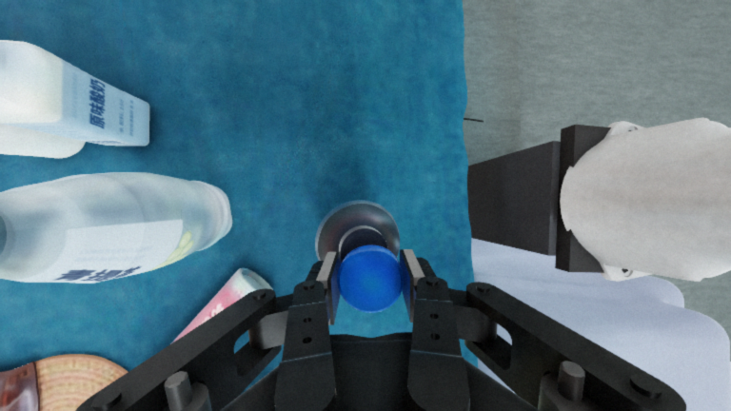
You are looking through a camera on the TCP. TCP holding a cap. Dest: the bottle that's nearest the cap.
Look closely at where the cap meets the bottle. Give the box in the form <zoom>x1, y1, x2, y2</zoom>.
<zoom>310, 180, 470, 340</zoom>
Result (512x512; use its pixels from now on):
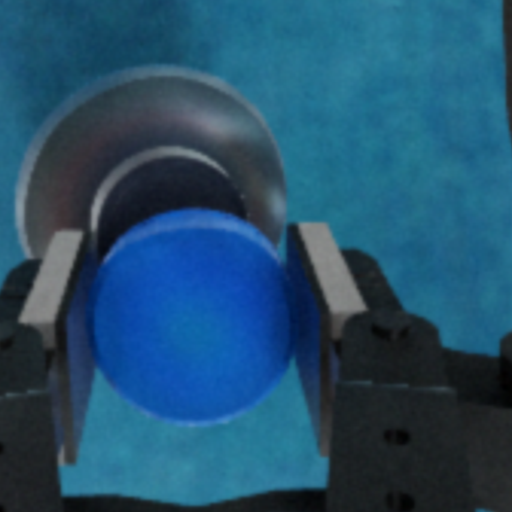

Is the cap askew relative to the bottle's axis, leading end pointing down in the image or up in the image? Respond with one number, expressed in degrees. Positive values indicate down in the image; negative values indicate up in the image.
-1

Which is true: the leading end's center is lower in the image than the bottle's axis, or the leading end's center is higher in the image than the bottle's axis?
lower

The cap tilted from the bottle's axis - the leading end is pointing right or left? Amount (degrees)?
right, 7 degrees

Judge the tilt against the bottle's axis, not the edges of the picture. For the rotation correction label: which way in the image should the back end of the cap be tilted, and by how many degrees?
Right, 7°

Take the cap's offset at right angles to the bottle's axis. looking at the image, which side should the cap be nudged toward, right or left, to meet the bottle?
left

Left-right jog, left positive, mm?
3 mm
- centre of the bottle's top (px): (175, 234)
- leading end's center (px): (192, 300)
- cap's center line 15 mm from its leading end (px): (194, 326)
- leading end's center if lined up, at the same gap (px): (177, 237)
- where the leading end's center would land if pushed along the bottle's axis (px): (190, 297)
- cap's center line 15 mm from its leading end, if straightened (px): (205, 324)
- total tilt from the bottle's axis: 7 degrees
